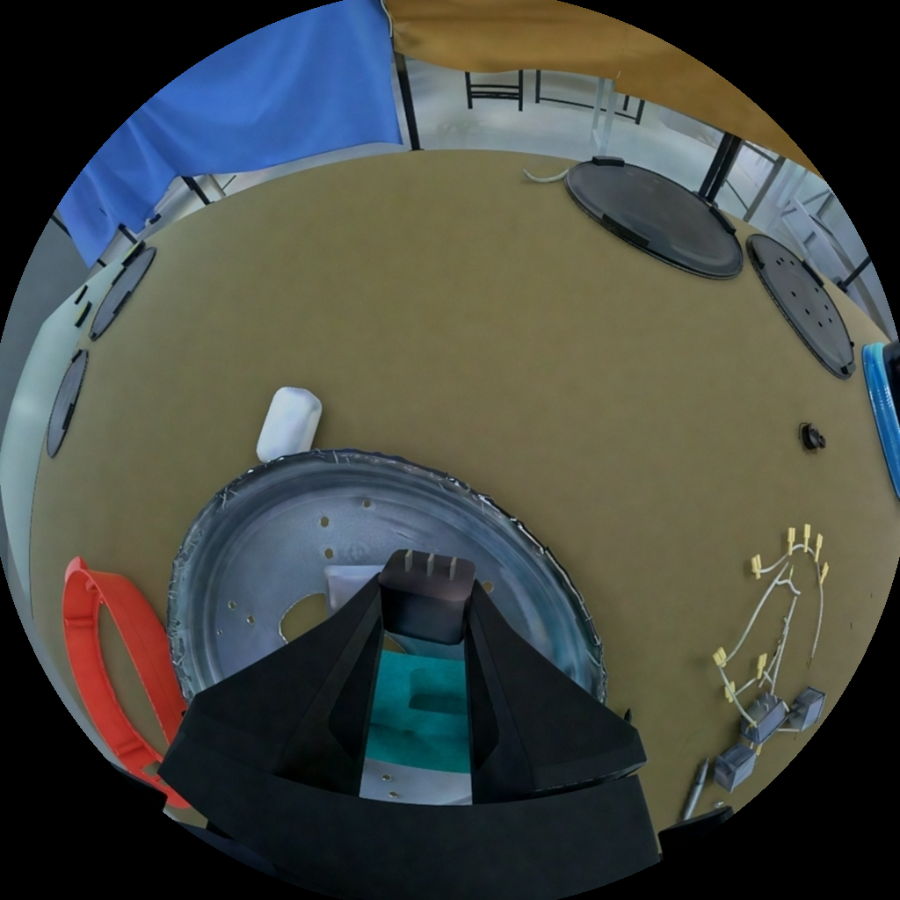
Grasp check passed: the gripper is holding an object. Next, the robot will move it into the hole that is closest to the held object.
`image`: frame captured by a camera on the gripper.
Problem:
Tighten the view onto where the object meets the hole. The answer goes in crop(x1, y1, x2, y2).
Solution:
crop(270, 500, 550, 780)
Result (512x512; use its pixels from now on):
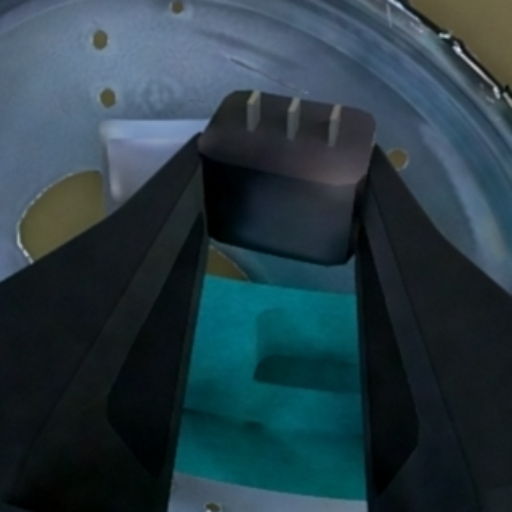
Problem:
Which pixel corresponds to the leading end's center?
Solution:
(286, 215)
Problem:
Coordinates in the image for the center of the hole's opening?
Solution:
(323, 349)
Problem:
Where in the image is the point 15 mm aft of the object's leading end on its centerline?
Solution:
(288, 159)
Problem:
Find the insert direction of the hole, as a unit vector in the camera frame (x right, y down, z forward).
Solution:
[-0.05, 1.00, 0.07]
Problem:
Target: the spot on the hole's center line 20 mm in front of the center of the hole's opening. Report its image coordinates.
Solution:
(328, 279)
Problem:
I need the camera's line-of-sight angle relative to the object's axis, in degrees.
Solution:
42.6°
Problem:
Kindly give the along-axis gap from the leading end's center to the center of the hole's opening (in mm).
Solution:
27.5 mm
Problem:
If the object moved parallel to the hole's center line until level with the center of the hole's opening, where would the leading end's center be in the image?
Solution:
(284, 315)
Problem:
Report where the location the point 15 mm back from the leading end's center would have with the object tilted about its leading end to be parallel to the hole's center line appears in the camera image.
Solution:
(288, 148)
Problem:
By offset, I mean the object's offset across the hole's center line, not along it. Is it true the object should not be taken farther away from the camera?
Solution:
Yes
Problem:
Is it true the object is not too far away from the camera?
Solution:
No
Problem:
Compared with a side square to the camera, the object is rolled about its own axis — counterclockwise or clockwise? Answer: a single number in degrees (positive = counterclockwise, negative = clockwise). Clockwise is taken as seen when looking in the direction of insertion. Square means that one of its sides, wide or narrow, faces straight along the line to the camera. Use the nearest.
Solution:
-13.1
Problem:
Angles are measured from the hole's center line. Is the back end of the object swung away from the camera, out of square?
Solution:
No
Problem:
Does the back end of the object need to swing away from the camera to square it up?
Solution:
Yes
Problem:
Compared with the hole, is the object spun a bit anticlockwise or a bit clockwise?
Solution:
clockwise
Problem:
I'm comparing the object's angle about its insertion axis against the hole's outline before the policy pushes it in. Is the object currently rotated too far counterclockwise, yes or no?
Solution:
No.
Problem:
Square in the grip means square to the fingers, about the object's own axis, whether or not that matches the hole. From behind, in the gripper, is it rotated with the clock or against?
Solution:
with
